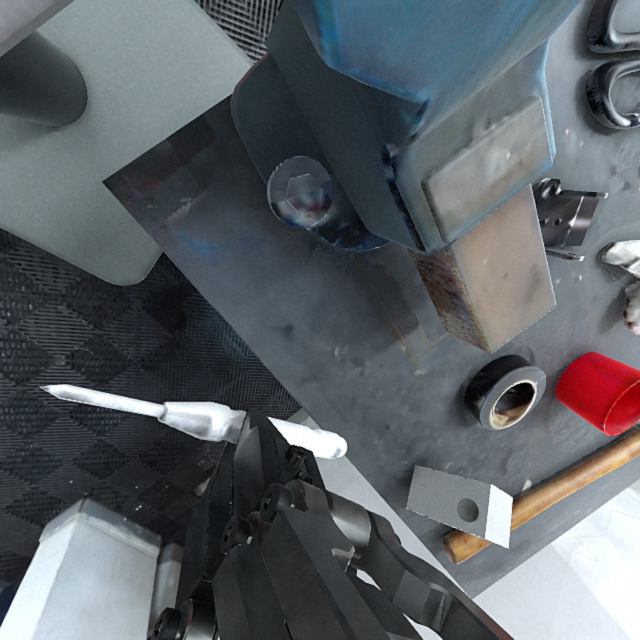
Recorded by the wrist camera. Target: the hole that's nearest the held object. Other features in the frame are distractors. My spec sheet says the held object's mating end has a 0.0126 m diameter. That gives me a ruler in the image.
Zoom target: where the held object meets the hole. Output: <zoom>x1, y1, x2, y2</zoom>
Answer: <zoom>230, 320, 540, 630</zoom>
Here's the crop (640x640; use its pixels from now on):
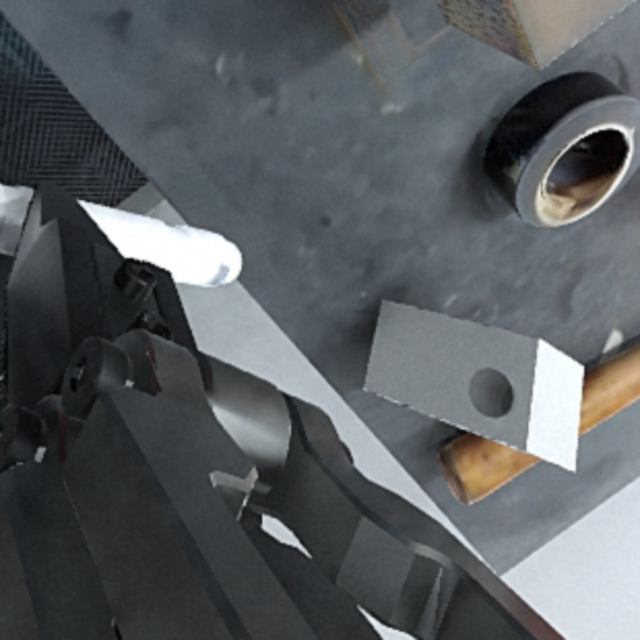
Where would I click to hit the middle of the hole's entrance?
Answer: [490, 392]
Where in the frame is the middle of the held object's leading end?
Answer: [228, 262]
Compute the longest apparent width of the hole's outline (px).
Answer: 52 px
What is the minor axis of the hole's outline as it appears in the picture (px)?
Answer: 43 px
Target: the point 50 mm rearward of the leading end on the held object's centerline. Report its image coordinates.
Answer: [82, 233]
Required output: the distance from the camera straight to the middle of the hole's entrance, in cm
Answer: 28.3 cm
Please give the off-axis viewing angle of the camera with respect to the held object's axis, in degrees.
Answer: 36°
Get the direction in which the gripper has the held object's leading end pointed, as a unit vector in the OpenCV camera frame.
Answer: [0.62, 0.38, 0.68]
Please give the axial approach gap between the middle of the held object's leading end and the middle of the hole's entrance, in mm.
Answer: 130 mm
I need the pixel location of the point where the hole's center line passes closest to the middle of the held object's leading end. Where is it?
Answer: [242, 269]
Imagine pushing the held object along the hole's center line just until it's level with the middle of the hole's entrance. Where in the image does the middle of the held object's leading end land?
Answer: [476, 385]
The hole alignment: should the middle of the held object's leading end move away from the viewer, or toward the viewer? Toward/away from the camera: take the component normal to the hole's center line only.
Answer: toward
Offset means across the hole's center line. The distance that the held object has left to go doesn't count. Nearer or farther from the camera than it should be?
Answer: farther
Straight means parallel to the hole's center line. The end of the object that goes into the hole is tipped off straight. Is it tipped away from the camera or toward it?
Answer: away
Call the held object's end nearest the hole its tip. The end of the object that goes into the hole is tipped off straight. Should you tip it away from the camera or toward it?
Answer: toward
